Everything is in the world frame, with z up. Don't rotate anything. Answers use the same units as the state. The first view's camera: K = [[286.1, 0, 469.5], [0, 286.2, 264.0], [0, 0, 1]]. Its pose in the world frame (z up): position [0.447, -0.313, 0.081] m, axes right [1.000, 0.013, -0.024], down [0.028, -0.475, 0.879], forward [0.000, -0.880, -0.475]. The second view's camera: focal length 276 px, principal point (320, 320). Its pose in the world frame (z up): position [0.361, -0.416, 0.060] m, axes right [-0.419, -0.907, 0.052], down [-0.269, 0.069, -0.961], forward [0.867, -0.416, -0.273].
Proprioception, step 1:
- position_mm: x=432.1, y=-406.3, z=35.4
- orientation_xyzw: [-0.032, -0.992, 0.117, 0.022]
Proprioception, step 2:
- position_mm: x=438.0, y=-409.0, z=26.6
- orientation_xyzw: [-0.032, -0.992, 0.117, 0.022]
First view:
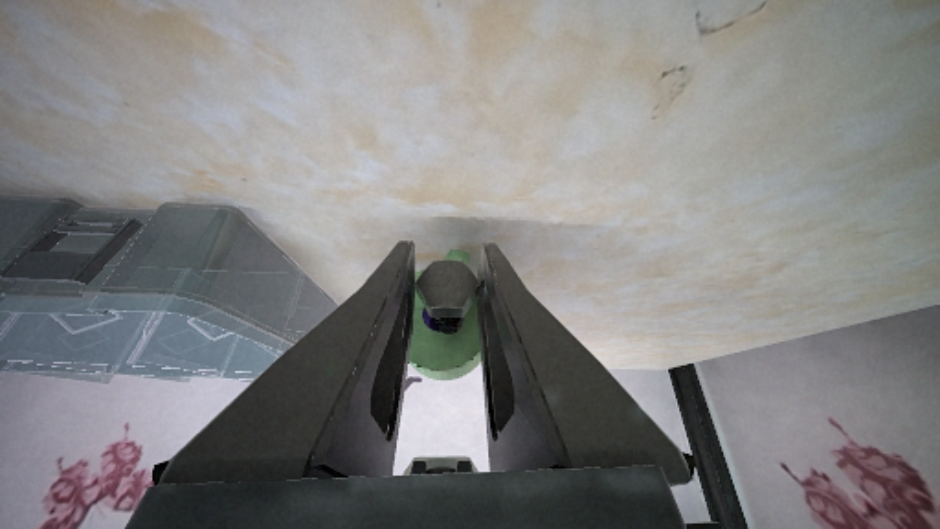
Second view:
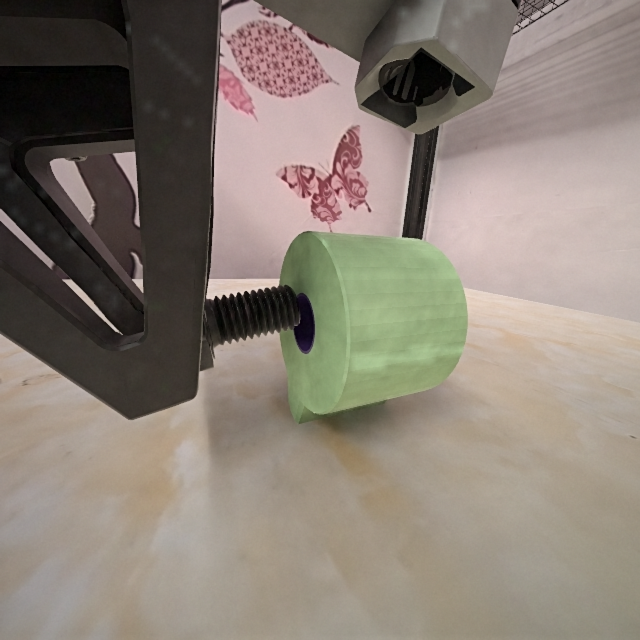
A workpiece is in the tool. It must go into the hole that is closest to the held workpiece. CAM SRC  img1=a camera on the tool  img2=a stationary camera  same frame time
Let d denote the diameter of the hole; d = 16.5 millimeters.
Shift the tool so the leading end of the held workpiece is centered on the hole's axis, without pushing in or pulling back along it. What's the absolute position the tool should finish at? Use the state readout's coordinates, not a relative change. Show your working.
Now at x=438.0, y=-409.0, z=26.6
Move by x=-4.5, y=0.0, z=-4.5
x: 438.0 - 4.5 = 433.5
y: -409.0 + 0.0 = -409.0
z: 26.6 - 4.5 = 22.1
Final answer: x=433.5, y=-409.0, z=22.1

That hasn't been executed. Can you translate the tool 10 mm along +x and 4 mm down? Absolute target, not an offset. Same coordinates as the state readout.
x=448.0, y=-409.0, z=22.6

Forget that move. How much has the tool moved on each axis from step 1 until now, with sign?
x=5.9, y=-2.7, z=-8.8
